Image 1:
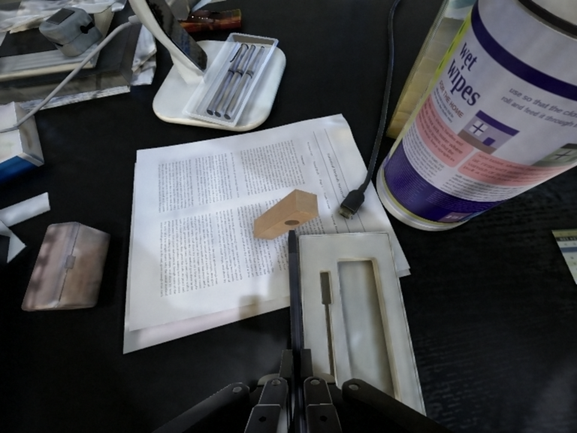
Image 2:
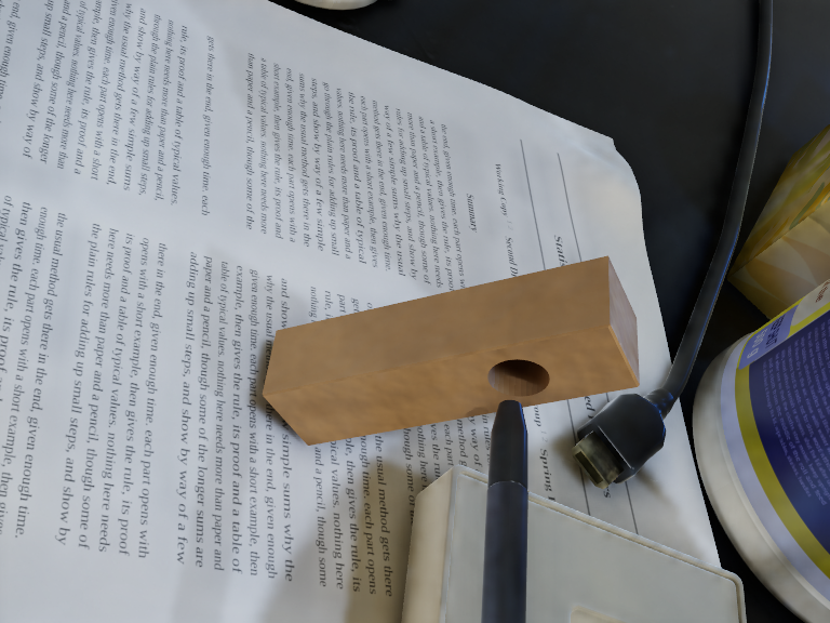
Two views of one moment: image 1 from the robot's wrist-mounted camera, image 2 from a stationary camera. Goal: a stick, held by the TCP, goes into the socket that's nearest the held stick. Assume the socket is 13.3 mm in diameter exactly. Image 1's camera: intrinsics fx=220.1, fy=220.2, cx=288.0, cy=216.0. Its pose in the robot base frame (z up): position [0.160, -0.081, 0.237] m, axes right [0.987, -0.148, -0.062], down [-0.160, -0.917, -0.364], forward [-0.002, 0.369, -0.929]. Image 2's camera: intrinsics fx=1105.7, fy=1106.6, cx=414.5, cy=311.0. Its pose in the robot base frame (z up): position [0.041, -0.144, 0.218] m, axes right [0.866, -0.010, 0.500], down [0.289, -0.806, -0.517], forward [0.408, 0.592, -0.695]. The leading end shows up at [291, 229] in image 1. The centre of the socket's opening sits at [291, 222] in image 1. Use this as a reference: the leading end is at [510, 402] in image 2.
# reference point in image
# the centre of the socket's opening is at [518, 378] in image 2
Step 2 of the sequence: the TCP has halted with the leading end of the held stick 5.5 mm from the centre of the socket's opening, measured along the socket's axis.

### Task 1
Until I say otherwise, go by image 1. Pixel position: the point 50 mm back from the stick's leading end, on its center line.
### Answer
[294, 290]

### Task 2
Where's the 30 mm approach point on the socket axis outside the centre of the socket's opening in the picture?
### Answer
[293, 257]

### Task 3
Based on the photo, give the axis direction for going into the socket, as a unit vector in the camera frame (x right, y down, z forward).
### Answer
[-0.03, -0.93, 0.37]

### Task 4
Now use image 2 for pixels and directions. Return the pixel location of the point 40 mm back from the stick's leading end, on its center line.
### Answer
[504, 575]

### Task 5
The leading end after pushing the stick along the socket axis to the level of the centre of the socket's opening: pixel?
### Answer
[511, 381]

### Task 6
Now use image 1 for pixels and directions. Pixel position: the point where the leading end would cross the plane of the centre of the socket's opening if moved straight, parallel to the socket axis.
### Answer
[291, 223]

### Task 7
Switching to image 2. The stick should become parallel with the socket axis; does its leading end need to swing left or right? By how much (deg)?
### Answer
Right, 0.6 degrees

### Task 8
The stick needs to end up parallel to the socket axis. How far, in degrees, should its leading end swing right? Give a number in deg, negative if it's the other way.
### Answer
+0.6

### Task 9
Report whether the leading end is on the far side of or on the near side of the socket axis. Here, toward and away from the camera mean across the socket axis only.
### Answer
Far side

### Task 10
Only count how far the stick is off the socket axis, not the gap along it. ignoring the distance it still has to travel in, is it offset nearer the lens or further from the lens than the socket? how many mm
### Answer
further from the lens, 1.4 mm
